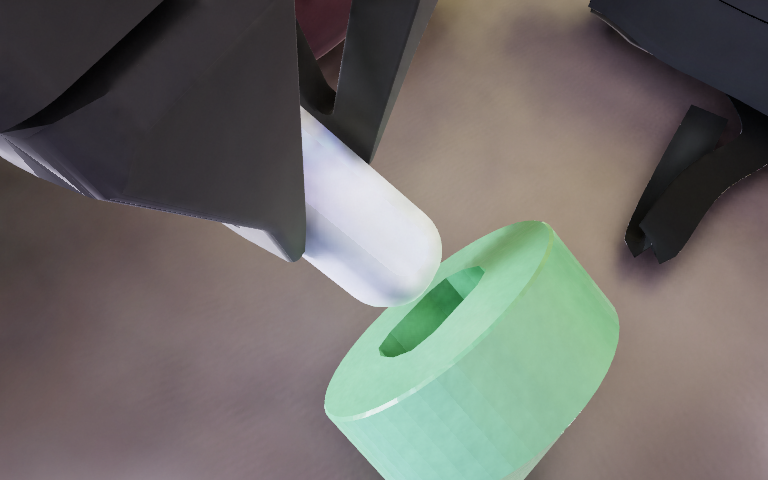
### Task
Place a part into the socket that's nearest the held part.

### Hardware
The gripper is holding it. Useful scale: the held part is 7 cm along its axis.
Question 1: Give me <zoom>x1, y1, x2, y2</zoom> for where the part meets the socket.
<zoom>250, 110, 560, 420</zoom>
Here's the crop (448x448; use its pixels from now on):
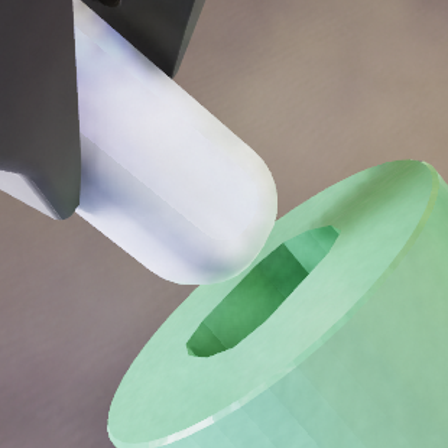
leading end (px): [252, 251]
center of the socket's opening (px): [261, 289]
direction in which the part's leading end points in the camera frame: [0.75, 0.62, 0.24]
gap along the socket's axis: 5 mm
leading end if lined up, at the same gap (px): [241, 265]
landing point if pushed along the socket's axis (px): [271, 274]
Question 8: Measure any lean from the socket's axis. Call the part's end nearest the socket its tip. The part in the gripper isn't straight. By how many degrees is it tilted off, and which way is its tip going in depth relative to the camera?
7°, tip away from the camera
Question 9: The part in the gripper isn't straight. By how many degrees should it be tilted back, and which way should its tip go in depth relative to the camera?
7°, tip toward the camera
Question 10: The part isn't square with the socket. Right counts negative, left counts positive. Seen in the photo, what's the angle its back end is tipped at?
10°
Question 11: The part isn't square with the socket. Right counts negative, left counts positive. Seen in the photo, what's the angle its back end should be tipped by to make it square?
-10°
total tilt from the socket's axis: 12°
